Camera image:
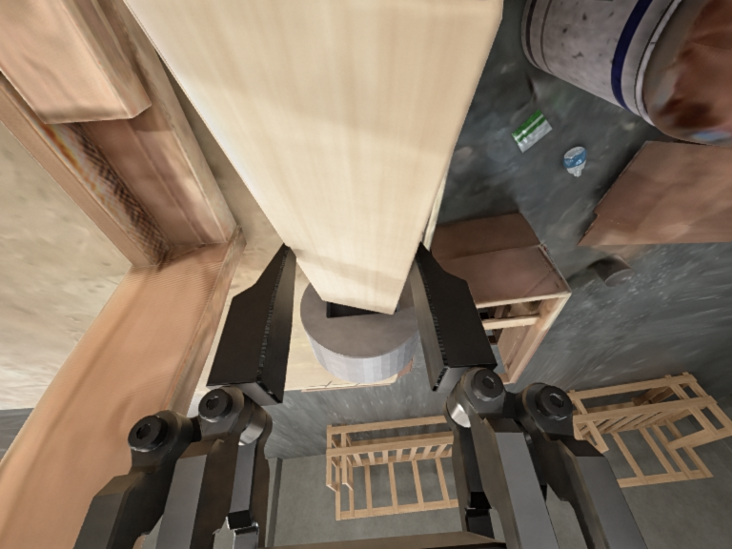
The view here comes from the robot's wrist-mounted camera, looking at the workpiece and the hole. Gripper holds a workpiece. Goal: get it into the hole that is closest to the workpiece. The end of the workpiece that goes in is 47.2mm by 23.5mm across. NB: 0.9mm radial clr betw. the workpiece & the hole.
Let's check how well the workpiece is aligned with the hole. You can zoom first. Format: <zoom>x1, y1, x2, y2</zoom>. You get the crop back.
<zoom>120, 0, 530, 410</zoom>
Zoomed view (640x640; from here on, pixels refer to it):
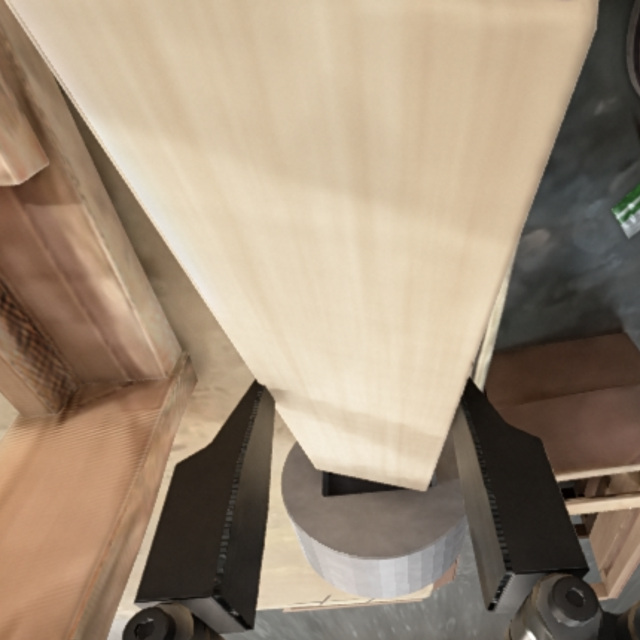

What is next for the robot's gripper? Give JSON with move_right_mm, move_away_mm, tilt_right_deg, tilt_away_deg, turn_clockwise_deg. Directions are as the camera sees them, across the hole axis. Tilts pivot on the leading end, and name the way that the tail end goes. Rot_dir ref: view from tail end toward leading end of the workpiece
{"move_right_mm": 0.2, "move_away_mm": 0.0, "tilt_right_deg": 0, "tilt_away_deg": 23, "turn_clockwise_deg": -18}

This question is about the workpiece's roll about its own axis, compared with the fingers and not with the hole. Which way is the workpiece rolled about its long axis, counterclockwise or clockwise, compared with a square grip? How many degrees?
clockwise, 16°
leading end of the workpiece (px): x=376, y=454
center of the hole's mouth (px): x=378, y=468
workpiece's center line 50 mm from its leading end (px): x=370, y=408
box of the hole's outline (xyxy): [321, 441, 438, 497]
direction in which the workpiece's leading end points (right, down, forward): [0.02, 0.34, 0.94]
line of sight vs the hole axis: 38°
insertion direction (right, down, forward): [0.05, 0.68, 0.73]
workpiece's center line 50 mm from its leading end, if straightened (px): x=367, y=359
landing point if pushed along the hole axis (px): x=377, y=468
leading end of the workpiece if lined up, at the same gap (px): x=376, y=453
